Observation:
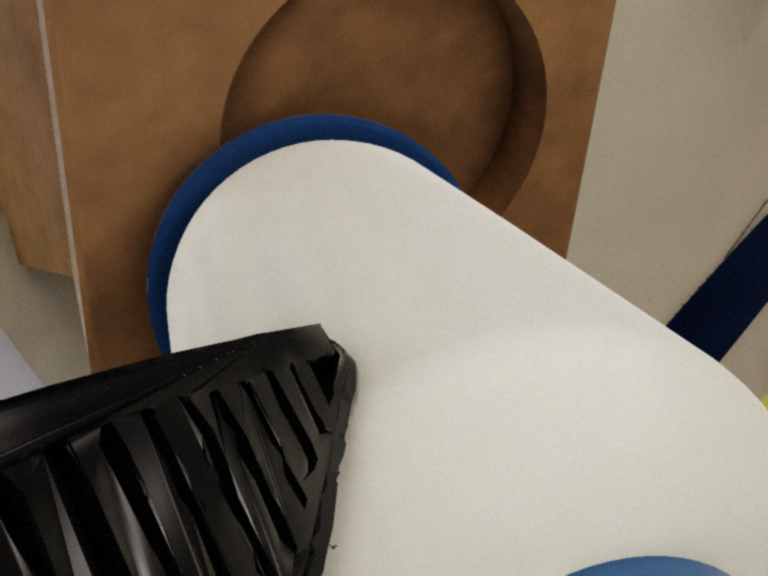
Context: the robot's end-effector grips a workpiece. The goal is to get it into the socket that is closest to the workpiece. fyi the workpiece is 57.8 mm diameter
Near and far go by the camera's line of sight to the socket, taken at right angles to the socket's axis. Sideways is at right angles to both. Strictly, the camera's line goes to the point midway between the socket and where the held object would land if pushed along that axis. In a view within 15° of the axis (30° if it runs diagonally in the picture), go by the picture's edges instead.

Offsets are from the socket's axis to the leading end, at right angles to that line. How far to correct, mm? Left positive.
-25.9 mm
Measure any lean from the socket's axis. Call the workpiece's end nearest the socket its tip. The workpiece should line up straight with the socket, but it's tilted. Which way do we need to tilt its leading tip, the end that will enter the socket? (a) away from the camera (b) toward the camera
b
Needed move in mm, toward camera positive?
6.8 mm
